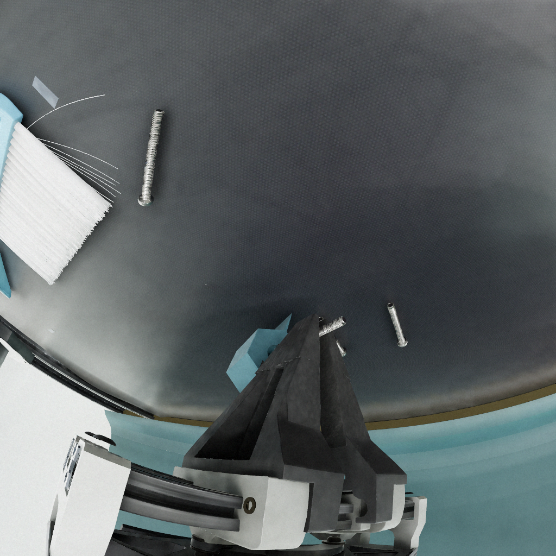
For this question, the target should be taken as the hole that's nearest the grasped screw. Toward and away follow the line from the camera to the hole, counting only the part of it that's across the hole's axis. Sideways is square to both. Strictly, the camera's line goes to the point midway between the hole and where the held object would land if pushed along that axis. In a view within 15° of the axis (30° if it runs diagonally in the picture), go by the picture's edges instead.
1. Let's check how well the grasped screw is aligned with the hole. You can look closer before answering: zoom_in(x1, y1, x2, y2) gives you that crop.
zoom_in(210, 320, 310, 420)
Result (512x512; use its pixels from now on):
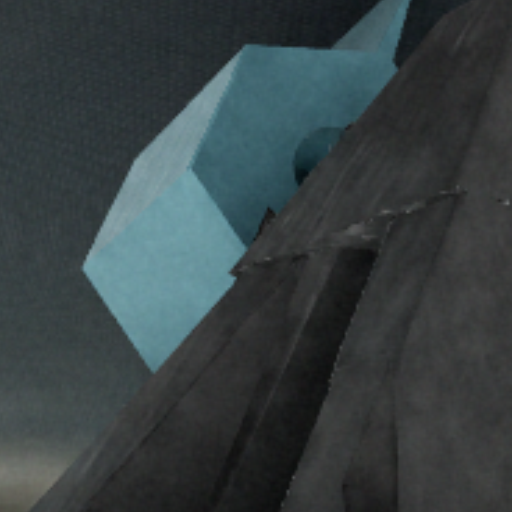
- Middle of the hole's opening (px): [338, 172]
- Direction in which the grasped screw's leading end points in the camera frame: [-0.66, 0.47, 0.59]
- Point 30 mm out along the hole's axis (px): [490, 53]
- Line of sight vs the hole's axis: 33°
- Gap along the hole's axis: 3 mm
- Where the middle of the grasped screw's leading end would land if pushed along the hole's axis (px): [336, 171]

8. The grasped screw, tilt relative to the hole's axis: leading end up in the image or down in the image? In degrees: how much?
10° up

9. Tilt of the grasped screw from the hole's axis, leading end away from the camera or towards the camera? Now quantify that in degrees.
12° towards
